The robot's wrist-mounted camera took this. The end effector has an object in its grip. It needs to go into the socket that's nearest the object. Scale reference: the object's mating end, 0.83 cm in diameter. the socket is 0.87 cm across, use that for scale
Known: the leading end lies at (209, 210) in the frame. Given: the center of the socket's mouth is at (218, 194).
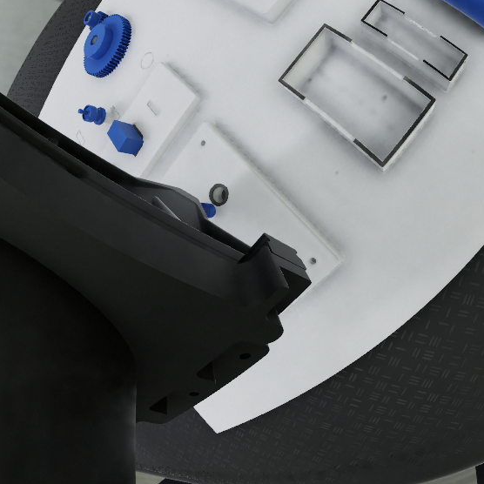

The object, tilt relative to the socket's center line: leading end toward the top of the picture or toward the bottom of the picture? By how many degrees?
Hard to tell from this view: somewhere between 6 deg up and 22 deg down. I'd look again from closer, or from another side.
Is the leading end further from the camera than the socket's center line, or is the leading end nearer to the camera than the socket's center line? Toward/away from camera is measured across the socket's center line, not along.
Further
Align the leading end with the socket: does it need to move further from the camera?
No
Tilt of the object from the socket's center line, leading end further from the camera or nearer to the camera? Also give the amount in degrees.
Can't tell exactly from this view: probably between 9 deg nearer and 20 deg further. A closer look or another angle would help.
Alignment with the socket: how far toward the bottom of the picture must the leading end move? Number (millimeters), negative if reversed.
-8.8
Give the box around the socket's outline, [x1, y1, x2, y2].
[212, 186, 225, 202]
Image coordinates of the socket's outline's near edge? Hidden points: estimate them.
(225, 194)
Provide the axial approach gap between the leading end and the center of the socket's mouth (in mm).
3.1
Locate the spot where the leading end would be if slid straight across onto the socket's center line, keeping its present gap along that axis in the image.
(215, 194)
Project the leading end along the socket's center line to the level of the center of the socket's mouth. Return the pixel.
(212, 210)
